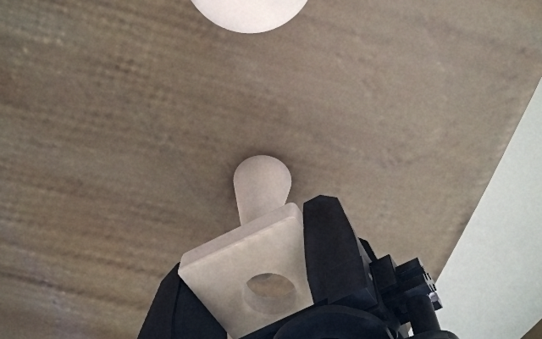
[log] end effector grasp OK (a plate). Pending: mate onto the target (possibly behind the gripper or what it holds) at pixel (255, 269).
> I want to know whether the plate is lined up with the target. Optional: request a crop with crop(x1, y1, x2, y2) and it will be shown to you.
crop(140, 69, 410, 339)
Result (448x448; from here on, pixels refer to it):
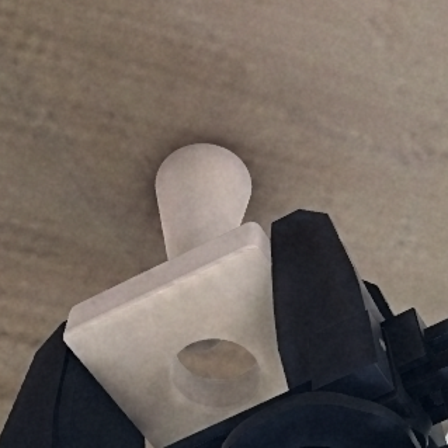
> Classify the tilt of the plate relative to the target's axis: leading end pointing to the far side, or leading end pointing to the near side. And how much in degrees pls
Far side, 0.3°
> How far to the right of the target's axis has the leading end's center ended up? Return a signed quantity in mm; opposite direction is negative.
5.8
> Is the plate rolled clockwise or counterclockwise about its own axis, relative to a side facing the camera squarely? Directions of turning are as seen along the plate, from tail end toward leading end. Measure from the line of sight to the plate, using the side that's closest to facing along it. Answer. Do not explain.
Counterclockwise
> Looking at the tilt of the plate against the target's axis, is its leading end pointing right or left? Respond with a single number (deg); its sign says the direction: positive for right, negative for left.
0.9
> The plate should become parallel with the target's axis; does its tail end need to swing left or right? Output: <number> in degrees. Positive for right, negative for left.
0.9
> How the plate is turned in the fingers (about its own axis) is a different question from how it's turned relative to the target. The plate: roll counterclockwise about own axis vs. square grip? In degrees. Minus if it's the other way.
-0.9
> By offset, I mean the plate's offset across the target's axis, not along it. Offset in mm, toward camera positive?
-1.6 mm
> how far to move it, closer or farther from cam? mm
closer, 1.6 mm
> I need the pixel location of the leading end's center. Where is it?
(219, 343)
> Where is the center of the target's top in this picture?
(191, 332)
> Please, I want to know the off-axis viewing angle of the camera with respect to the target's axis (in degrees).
38.1°
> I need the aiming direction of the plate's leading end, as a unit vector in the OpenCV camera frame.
[0.04, -0.47, 0.88]
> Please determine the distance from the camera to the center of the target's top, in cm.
19.7 cm
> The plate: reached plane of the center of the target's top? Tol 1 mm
Yes
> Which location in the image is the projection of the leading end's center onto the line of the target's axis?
(191, 335)
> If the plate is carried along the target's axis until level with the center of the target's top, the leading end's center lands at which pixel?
(219, 340)
